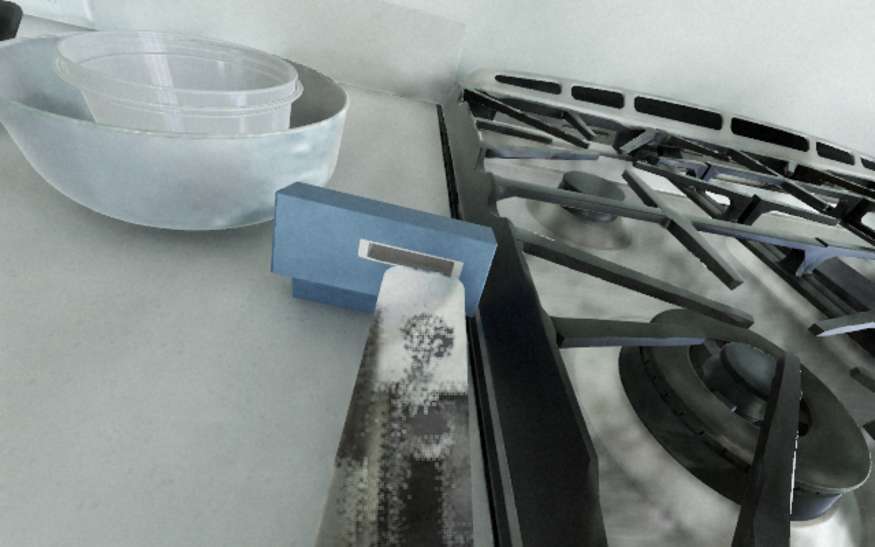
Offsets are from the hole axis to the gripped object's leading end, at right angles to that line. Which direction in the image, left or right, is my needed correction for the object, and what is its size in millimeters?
Left, 6.7 mm
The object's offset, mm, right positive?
6.7 mm
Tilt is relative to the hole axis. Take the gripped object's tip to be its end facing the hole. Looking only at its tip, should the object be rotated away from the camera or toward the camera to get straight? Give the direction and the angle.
Away from the camera, 15°
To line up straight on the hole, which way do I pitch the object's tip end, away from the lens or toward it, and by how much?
Away from the lens, 15°
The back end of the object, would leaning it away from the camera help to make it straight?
No
